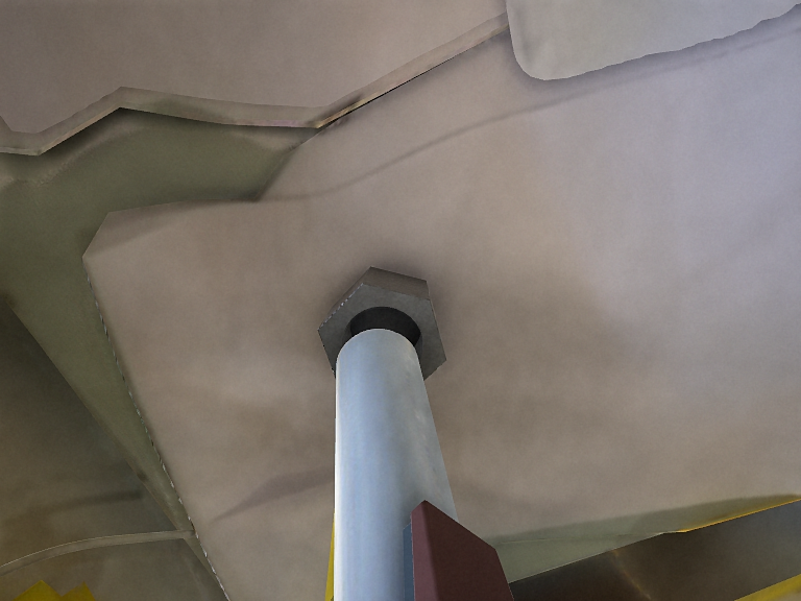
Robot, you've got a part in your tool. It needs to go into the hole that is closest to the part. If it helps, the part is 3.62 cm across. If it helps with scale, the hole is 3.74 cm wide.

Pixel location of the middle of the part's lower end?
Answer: [377, 361]
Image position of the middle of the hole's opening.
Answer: [382, 345]
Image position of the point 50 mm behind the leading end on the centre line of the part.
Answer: [386, 441]
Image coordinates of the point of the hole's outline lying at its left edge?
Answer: [342, 338]
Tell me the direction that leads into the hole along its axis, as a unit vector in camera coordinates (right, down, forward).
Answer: [0.02, -0.28, 0.96]
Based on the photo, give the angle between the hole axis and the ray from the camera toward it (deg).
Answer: 23°
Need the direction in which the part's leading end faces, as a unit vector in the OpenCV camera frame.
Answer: [-0.12, -0.38, 0.92]
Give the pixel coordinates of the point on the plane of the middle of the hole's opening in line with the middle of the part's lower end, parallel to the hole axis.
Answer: [378, 356]
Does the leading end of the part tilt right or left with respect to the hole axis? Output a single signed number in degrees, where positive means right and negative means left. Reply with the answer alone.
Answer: -9
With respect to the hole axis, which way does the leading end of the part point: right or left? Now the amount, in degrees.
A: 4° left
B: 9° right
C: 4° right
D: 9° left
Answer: D
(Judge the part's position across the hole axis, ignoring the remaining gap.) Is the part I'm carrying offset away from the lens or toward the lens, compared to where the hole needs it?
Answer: It's offset away from the lens.
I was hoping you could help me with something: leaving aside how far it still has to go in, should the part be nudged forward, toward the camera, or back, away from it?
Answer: forward
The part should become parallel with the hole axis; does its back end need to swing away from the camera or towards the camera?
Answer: Towards
